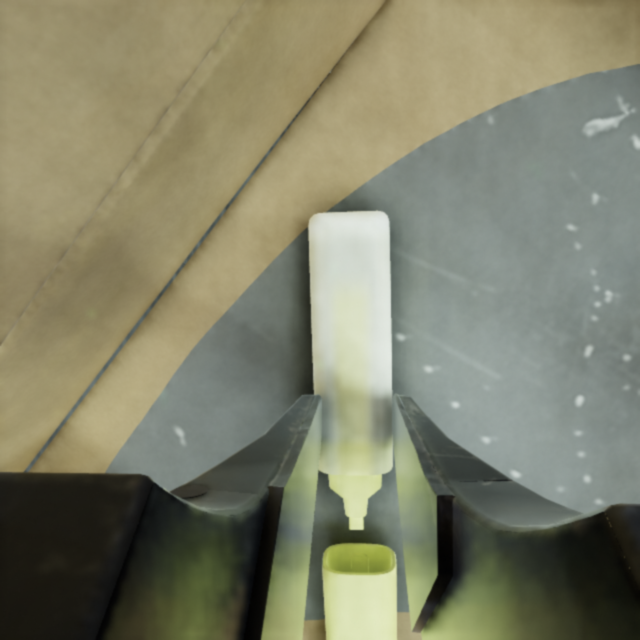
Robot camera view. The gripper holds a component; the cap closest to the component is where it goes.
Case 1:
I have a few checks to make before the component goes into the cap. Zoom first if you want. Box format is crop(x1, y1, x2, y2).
crop(250, 440, 430, 620)
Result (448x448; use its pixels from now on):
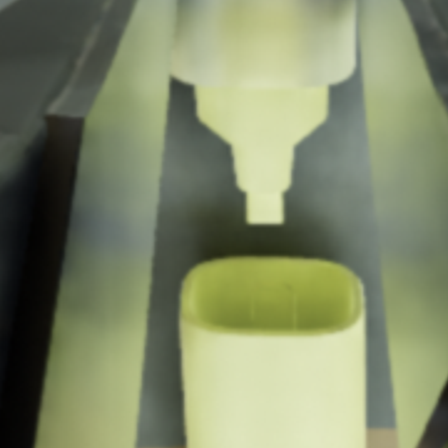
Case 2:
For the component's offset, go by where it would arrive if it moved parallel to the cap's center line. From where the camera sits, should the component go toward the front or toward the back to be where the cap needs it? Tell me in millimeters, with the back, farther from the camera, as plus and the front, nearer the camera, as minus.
-1.7 mm
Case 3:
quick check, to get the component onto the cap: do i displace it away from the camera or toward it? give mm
toward the camera, 1.7 mm
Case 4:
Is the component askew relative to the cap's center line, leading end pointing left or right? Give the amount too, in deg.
left, 1 deg
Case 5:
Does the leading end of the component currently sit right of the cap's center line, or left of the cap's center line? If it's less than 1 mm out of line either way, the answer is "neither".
neither
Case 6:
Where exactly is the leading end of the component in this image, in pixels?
[264, 221]
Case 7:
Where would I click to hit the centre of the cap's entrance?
[271, 294]
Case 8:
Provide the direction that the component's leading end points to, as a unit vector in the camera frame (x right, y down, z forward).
[0.04, 0.98, 0.20]
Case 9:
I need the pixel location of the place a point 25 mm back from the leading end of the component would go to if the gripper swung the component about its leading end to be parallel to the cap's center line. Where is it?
[258, 40]
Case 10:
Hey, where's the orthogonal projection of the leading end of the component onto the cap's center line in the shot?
[269, 228]
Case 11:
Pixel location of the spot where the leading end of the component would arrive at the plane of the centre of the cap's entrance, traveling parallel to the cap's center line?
[267, 286]
